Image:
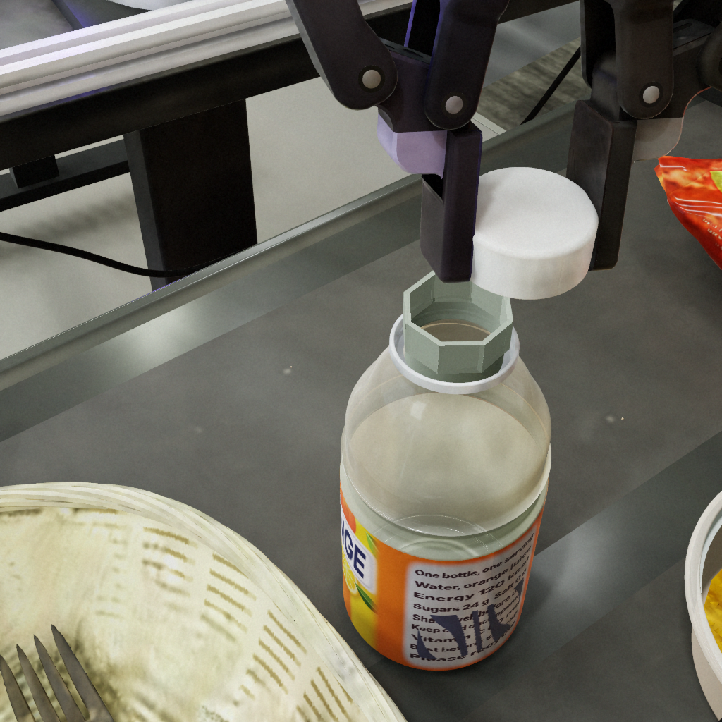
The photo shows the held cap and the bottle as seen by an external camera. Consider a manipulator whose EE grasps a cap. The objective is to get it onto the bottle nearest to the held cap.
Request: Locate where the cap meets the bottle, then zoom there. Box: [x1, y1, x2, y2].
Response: [300, 140, 690, 530]
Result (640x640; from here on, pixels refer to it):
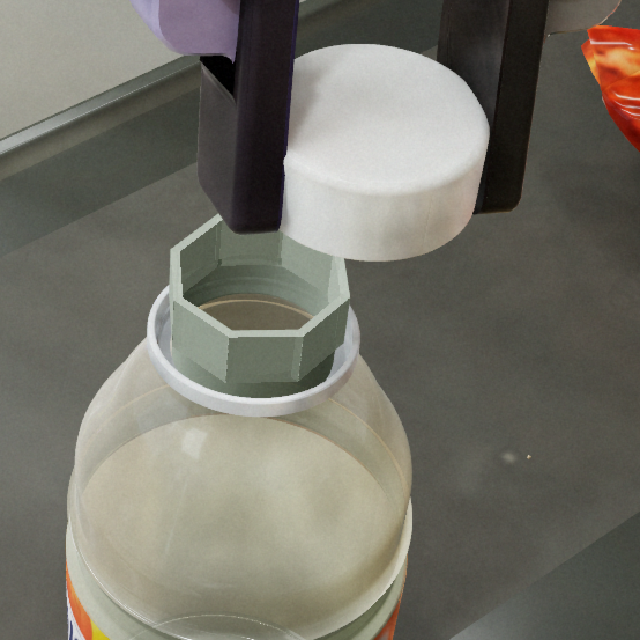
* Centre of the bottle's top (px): [259, 272]
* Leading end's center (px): [361, 184]
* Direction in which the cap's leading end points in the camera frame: [-0.02, 0.68, 0.74]
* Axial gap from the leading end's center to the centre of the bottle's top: 12 mm
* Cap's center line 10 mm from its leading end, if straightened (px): [369, 132]
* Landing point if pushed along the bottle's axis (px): [352, 243]
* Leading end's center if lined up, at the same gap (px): [266, 212]

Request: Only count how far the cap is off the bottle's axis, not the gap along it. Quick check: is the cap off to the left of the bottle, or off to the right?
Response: It's off to the right.

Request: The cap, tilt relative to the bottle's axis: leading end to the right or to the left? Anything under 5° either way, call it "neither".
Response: neither

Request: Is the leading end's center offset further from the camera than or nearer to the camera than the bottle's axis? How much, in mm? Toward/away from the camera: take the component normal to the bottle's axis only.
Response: 9 mm further

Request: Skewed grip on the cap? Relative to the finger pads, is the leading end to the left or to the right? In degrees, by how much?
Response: 3° right
